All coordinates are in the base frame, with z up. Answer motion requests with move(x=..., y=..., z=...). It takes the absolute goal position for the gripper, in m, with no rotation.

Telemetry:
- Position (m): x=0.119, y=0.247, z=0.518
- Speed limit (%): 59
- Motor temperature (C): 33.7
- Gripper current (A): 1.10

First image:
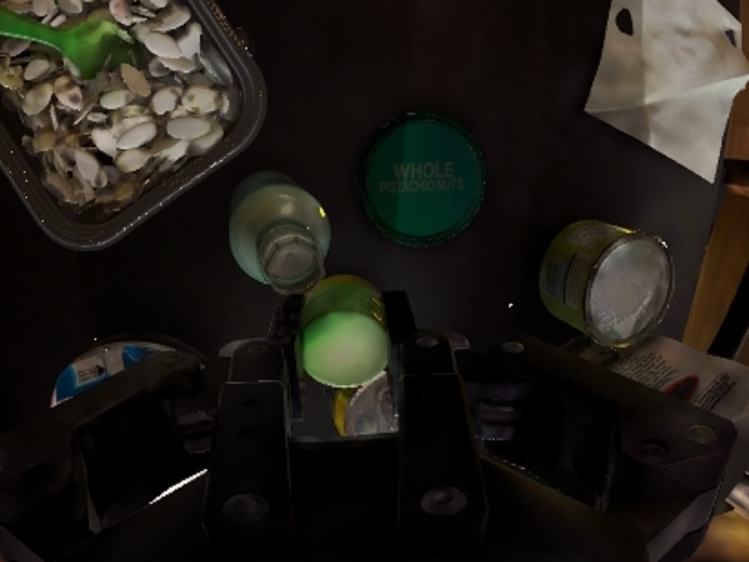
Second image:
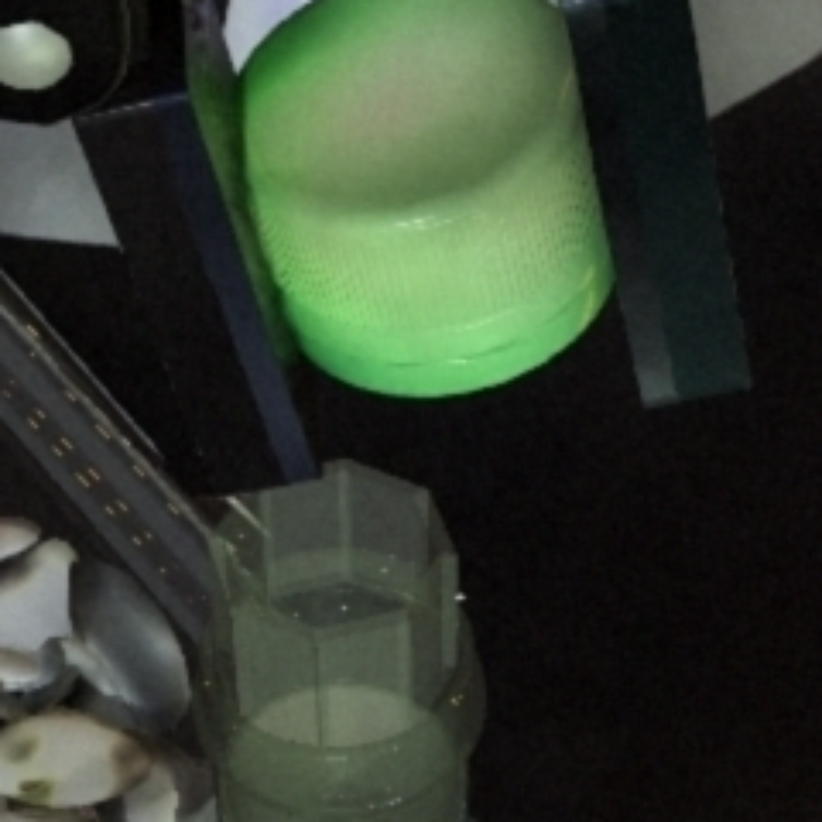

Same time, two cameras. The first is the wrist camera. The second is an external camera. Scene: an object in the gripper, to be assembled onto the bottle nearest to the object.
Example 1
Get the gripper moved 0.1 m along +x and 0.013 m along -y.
move(x=0.219, y=0.234, z=0.518)
